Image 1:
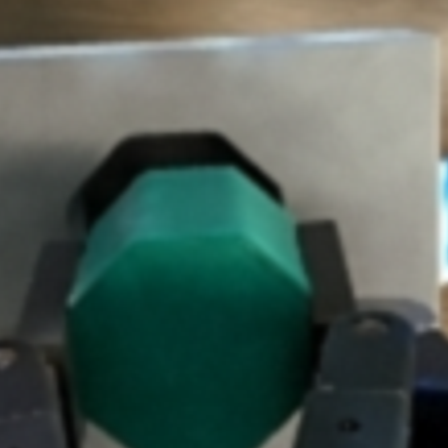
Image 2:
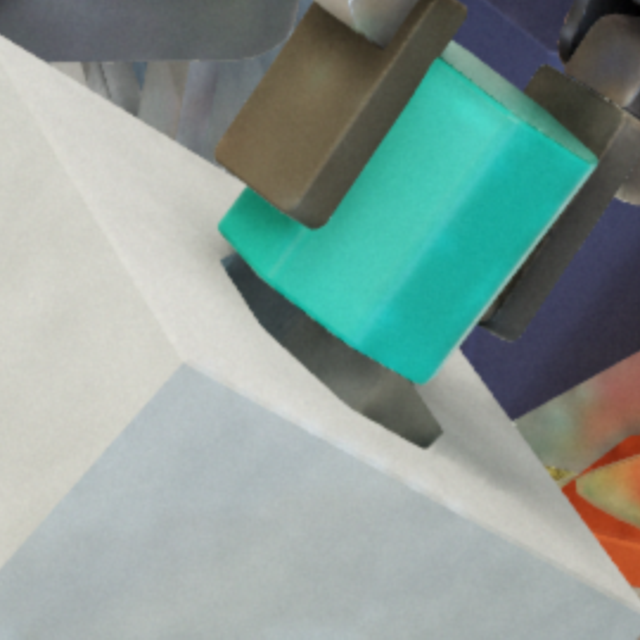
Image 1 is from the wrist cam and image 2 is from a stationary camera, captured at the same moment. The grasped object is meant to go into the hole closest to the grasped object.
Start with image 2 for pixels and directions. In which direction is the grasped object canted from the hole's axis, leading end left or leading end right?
Right
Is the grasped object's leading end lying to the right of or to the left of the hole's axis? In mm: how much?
Left, 5 mm
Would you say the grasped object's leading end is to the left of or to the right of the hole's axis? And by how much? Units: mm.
Left, 5 mm
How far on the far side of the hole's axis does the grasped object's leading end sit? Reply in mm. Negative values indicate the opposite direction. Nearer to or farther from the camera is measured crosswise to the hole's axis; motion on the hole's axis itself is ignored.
1
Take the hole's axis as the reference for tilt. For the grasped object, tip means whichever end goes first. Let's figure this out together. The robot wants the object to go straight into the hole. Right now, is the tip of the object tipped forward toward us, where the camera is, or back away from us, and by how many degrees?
Forward toward us, 4 degrees.
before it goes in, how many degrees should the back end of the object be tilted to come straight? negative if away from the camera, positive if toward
+4°
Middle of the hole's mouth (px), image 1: (177, 240)
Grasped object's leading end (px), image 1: (194, 266)
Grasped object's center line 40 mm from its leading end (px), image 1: (193, 358)
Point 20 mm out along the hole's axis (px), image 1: (172, 266)
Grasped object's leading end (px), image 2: (325, 303)
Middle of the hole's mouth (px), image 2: (333, 347)
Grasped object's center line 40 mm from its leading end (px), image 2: (492, 80)
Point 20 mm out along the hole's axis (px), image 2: (424, 245)
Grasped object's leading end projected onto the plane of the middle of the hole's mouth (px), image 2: (308, 322)
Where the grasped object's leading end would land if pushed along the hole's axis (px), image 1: (195, 261)
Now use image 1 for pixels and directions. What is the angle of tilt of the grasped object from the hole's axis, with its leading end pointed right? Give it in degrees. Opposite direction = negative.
-1
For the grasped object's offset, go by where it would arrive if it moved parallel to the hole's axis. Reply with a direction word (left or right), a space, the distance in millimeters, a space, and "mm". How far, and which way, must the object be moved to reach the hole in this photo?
left 3 mm
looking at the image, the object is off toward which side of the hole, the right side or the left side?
the right side
